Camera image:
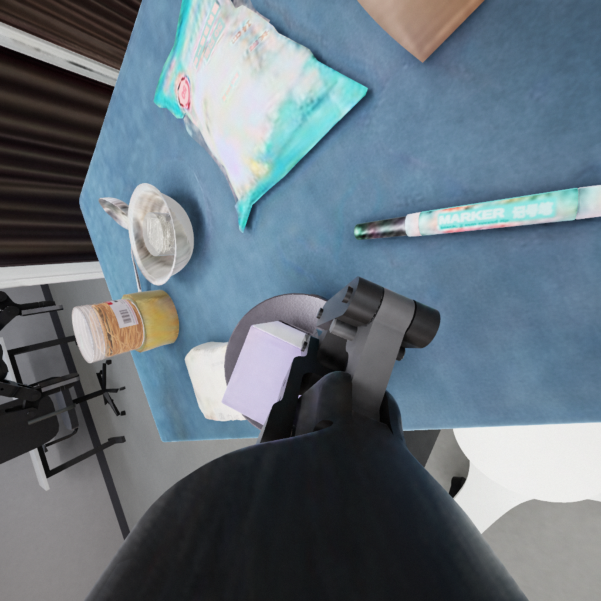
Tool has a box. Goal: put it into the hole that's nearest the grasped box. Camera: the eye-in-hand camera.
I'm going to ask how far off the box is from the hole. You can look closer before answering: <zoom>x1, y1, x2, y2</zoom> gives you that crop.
<zoom>200, 290, 350, 440</zoom>
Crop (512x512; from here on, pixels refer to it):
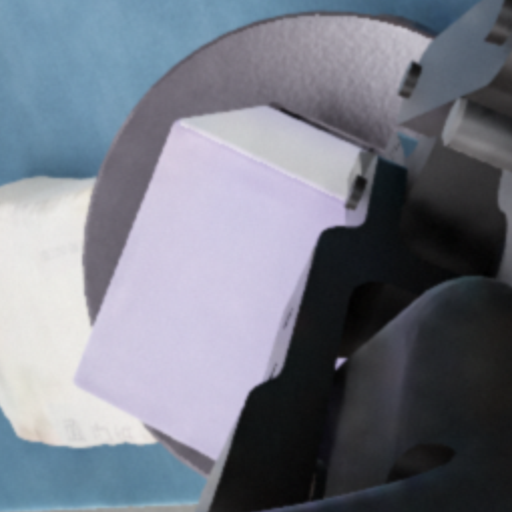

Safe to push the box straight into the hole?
No. Tilt the box's back end 11.0° right and 7.8° up in the image, pivoting on its leading end. Then slide it straight in.
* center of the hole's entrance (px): (324, 250)
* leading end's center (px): (320, 256)
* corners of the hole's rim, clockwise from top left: (270, 99), (474, 190), (381, 409), (173, 311)
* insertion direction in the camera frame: [0.04, 0.16, 0.99]
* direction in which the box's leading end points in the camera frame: [0.23, 0.02, 0.97]

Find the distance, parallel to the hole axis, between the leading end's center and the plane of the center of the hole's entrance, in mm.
Unclear from nearly end-on: about 0 to 18 mm. A side view would settle it.
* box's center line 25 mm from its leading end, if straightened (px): (312, 264)
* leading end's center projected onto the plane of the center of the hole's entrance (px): (323, 253)
